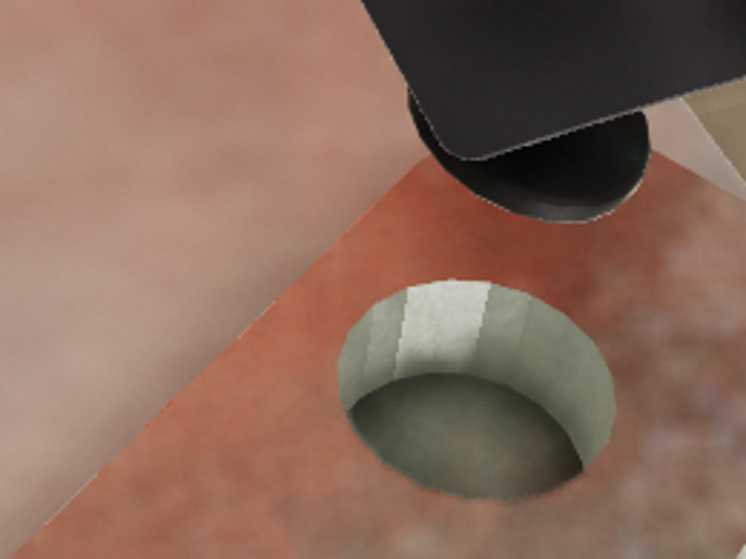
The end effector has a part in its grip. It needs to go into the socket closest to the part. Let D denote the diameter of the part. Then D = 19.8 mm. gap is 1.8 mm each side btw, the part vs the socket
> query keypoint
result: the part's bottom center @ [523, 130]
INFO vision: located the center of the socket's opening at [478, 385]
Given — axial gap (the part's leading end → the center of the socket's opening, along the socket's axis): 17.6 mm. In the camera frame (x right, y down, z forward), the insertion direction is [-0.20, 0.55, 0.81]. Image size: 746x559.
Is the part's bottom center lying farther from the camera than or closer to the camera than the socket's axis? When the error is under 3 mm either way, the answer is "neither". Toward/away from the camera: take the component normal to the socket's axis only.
farther

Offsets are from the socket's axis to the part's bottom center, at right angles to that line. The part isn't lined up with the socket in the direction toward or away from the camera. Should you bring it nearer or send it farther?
Nearer

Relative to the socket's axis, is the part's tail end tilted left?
no
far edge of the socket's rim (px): [501, 284]
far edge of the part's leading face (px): [541, 51]
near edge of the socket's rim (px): [453, 496]
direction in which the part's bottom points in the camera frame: [-0.40, 0.51, 0.77]
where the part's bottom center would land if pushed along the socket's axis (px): [489, 281]
